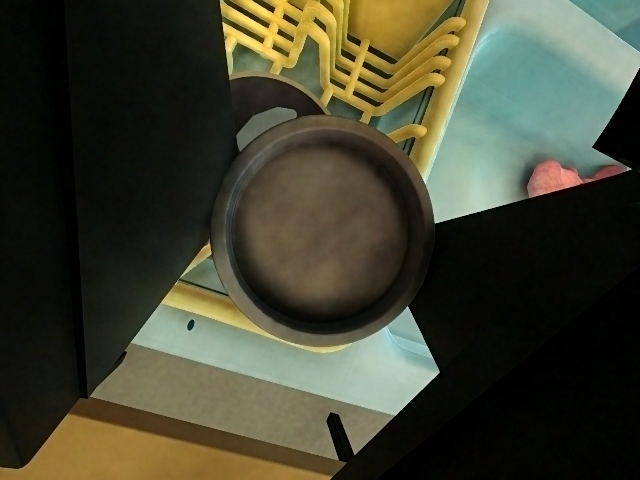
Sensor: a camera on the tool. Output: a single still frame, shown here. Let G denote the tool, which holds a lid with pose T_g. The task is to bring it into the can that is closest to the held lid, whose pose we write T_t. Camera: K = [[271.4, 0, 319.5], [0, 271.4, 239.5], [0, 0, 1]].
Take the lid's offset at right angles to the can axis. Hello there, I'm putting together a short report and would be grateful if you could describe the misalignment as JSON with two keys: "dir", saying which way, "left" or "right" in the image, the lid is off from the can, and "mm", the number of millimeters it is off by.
{"dir": "right", "mm": 19}
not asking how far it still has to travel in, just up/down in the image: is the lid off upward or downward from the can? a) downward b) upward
a
